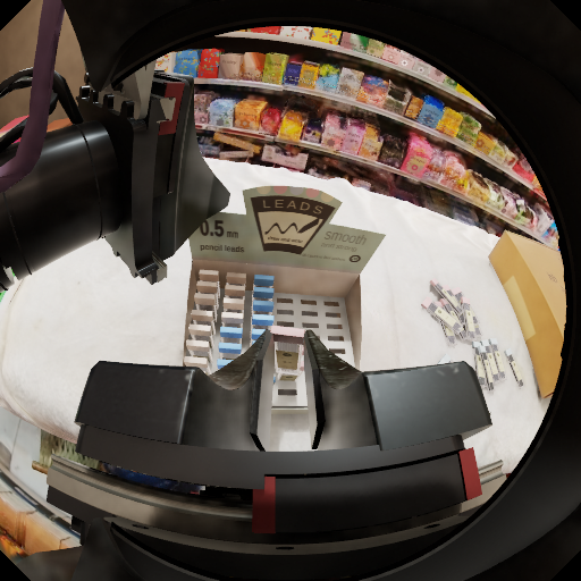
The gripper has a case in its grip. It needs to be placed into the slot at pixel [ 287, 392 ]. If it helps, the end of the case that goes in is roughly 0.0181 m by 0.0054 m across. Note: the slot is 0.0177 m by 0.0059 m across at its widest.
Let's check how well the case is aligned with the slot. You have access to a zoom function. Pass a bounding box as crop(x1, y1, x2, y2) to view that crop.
crop(240, 310, 360, 430)
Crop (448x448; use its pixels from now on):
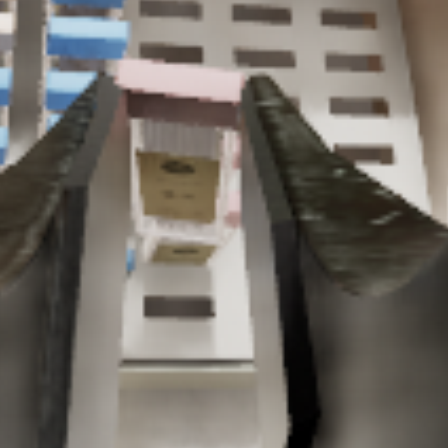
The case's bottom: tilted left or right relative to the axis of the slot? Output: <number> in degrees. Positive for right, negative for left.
10.0
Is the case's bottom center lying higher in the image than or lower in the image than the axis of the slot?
Higher
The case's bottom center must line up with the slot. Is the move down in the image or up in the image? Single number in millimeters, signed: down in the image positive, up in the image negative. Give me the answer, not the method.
8.0
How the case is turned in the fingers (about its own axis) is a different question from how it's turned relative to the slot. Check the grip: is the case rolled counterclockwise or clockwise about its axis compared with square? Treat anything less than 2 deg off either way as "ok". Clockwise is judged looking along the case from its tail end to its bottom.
Clockwise
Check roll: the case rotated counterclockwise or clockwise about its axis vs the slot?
Clockwise
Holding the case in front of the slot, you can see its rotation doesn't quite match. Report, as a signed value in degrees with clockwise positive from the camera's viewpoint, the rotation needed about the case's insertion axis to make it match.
-9.4 degrees
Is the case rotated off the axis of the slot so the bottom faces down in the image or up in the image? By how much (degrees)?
Up, 0.7 deg
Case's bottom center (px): (180, 228)
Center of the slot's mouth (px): (179, 307)
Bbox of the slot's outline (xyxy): [143, 295, 215, 319]
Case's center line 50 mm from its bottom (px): (179, 140)
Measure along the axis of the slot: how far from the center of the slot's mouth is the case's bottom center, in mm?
Can't tell exactly at this size: roughly 22 to 47 mm. A closer look would help.
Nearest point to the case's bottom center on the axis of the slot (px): (211, 266)
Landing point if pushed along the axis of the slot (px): (153, 275)
